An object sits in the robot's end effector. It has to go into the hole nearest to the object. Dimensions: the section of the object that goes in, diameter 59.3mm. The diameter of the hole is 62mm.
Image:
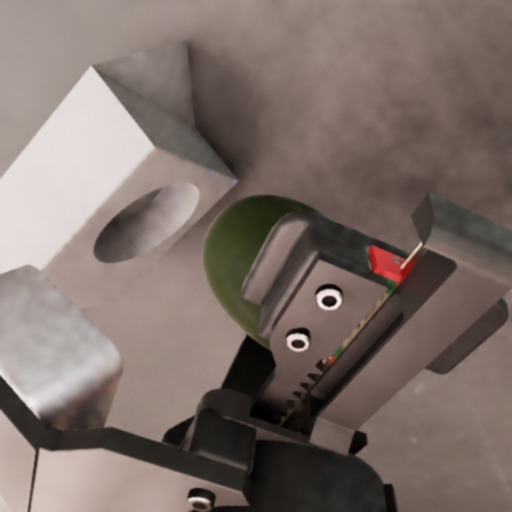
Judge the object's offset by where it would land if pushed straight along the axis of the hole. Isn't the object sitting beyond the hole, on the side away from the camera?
No

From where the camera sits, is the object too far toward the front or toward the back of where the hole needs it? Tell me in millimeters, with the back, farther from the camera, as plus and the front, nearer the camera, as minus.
-13.1 mm

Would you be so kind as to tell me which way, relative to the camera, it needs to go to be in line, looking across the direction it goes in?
Away from the camera

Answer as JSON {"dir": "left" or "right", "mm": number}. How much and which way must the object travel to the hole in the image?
{"dir": "left", "mm": 28.5}

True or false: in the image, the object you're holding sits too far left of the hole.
False

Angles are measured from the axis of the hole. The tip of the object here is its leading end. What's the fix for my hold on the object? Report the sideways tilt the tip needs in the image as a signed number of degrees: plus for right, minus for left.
12°

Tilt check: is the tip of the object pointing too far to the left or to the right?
left

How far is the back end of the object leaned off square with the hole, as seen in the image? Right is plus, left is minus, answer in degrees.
12°
